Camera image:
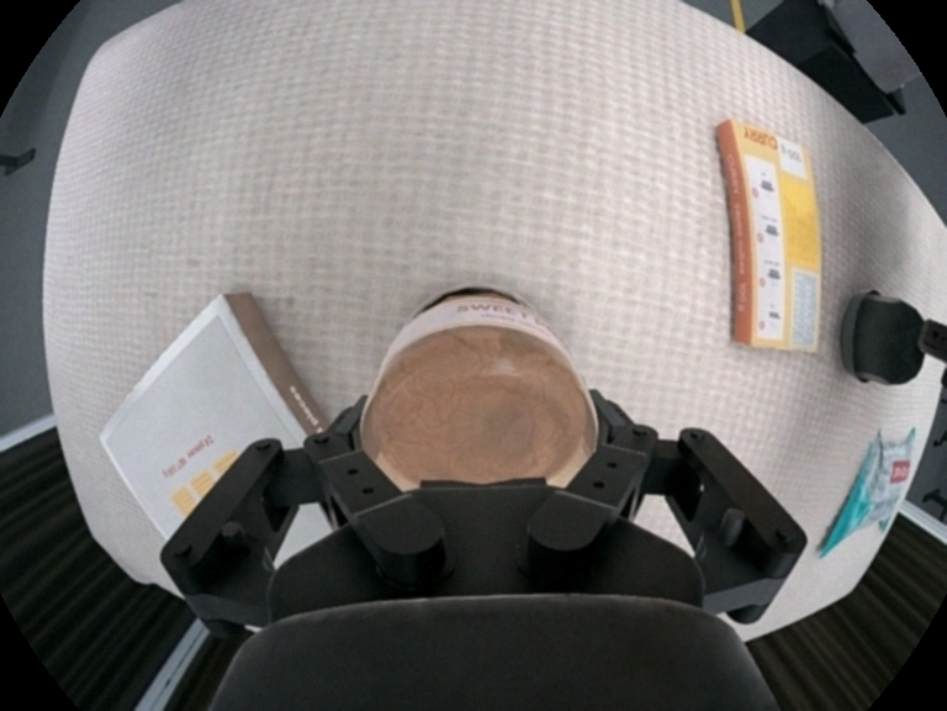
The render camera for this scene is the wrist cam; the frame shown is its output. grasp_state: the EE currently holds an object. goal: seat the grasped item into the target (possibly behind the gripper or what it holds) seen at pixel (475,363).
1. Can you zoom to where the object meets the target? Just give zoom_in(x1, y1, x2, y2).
zoom_in(360, 240, 640, 520)
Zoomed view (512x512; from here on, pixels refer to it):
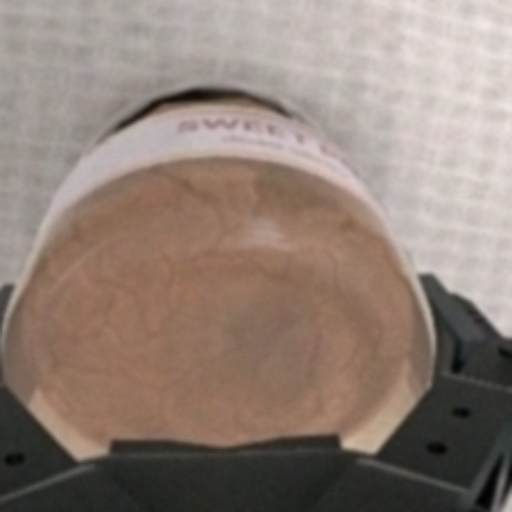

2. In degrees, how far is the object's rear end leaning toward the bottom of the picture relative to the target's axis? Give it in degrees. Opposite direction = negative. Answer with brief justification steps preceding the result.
Leading end at [215, 237]
50 mm back along its center line: [218, 362]
If it were straight, that would be at [219, 297]
The difference has a component of 68.7 px toward the bottom of the picture
At about 4.86 px/mm, that's 68.7 / 4.86 = 14.1 mm
Its rear end leans asin(14.1 / 50) = 16° that way, so its leading end points toward the top of the picture
Final answer: 16

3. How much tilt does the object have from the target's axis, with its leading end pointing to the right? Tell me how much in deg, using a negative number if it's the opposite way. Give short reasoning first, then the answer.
Leading end at [215, 237]
50 mm back along its center line: [218, 362]
If it were straight, that would be at [219, 297]
The difference has a component of 0.6 px to the left
At about 5.24 px/mm, that's 0.6 / 5.24 = 0.1 mm
Its rear end leans asin(0.1 / 50) = 0° that way
Final answer: 0

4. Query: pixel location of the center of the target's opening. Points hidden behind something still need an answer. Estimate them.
[211, 227]

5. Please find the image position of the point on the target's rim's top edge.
[211, 87]

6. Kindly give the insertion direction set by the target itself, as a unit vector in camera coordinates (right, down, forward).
[0.00, -0.19, 0.98]

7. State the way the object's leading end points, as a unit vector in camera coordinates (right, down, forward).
[0.00, -0.46, 0.89]

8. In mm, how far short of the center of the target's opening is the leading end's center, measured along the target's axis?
Can't tell exactly when looking along the axis: probably 5 to 25 mm. A look from the side would help.

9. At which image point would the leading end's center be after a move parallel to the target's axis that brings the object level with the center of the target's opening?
[215, 225]
